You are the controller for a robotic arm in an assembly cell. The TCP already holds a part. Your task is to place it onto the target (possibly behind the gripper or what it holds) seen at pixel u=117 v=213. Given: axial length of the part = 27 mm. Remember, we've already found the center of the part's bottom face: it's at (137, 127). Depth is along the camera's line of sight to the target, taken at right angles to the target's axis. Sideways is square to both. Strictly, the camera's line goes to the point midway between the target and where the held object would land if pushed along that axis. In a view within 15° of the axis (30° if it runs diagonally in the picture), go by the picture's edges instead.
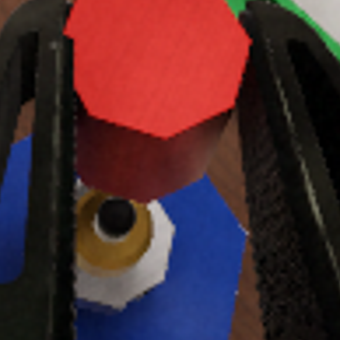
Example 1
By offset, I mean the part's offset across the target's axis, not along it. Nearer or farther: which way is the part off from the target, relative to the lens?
Farther

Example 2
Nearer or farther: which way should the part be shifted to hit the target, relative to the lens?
Nearer

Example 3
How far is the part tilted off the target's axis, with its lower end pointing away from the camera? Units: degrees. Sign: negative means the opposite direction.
-3

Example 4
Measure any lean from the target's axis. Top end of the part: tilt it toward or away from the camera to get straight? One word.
toward

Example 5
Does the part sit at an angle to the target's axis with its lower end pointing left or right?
Right

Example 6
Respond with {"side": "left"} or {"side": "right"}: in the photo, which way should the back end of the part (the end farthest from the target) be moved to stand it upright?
{"side": "right"}

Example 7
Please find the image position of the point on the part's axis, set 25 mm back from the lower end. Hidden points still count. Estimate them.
(152, 54)

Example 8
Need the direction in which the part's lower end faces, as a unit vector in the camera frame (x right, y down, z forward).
[-0.02, 0.39, 0.92]

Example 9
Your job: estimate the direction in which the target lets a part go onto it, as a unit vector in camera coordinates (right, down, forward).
[-0.07, 0.32, 0.95]

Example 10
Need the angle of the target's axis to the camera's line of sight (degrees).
14°

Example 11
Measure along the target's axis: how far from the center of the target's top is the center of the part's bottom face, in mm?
Can't tell exactly from nearly end-on: about 15 to 31 mm. A look from the side would settle it.

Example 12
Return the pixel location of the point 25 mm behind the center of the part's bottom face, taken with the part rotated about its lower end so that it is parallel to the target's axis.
(161, 67)

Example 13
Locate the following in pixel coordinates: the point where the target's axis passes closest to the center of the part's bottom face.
(131, 186)

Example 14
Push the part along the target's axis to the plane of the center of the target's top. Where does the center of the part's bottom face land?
(123, 161)

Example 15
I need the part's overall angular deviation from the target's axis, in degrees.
5°
